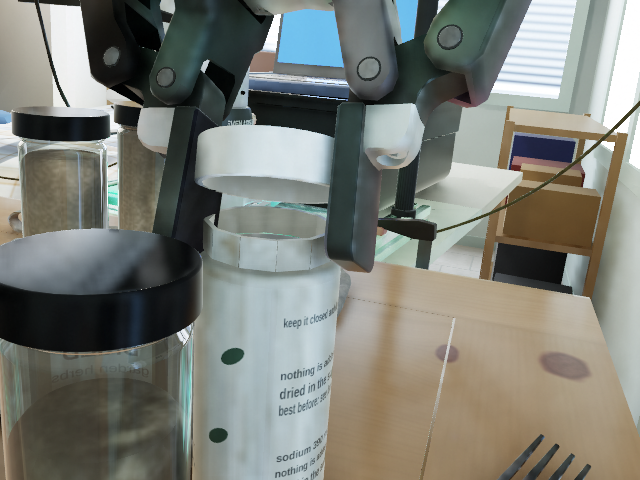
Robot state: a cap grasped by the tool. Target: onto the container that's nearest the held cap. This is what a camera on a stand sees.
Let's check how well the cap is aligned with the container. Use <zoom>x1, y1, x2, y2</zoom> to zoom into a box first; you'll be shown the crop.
<zoom>170, 40, 420, 290</zoom>
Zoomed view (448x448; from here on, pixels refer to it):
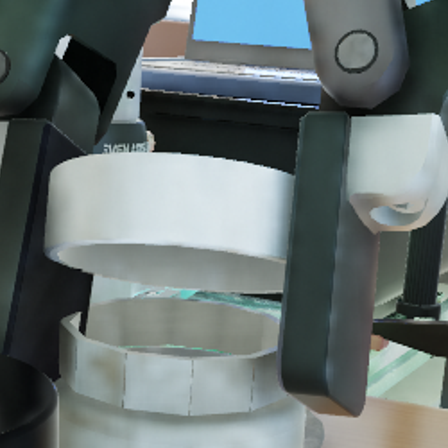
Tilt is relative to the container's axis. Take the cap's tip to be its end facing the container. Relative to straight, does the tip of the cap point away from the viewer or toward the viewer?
toward
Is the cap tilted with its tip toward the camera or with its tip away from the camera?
It's tilted 21° with its tip toward the camera.
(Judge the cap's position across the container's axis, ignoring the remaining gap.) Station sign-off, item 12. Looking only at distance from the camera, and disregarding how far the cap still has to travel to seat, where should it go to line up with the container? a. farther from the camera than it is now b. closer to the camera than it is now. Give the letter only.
a
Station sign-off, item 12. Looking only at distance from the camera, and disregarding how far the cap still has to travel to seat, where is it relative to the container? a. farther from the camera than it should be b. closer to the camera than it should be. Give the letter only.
b
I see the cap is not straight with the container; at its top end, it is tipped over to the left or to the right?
It is tipped to the right.
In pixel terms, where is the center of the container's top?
(181, 325)
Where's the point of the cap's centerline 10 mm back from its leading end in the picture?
(193, 203)
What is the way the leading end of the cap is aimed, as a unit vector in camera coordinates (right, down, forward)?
[-0.08, 0.99, -0.09]
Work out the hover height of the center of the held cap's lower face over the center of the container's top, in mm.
9.7
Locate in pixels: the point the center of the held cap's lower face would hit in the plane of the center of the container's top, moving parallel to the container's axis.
(182, 333)
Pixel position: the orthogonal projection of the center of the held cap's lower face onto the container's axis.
(185, 263)
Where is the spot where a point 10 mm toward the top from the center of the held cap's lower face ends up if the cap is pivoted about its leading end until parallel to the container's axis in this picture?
(191, 202)
